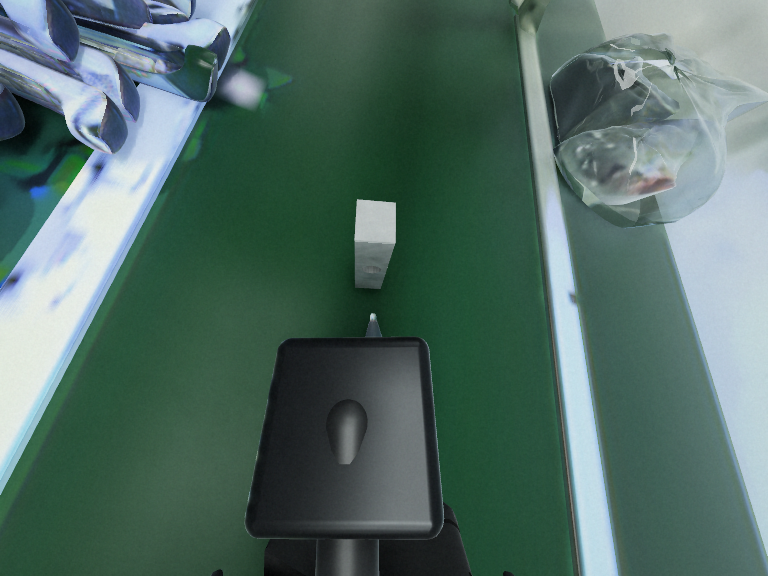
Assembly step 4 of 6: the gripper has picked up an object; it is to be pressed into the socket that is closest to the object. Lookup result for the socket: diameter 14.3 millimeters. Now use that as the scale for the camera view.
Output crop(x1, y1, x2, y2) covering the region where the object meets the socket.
crop(300, 240, 410, 350)
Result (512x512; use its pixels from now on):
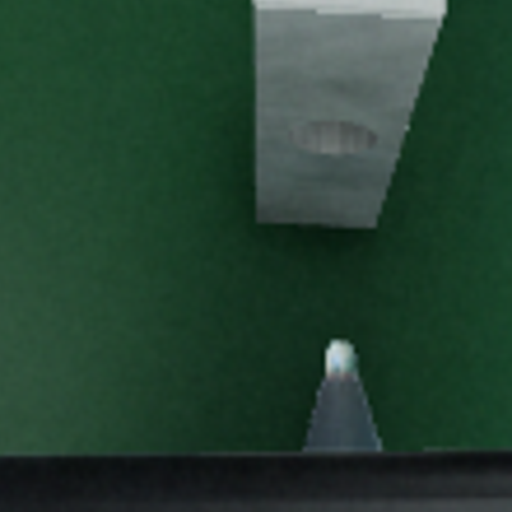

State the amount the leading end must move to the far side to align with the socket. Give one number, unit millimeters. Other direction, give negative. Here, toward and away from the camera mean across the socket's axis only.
+0.5

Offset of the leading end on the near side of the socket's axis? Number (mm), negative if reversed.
+0.5

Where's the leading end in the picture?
[340, 342]

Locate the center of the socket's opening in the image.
[332, 138]

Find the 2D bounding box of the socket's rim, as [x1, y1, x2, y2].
[287, 120, 377, 154]

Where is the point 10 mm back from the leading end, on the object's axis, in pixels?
[341, 410]

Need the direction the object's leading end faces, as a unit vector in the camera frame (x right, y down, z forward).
[-0.02, -0.99, 0.15]

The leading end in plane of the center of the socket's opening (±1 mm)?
No

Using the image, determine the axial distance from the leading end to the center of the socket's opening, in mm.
33.2

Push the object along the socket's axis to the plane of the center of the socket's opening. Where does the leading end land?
[347, 137]

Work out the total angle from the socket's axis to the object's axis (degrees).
9

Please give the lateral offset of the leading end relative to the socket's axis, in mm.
2.3
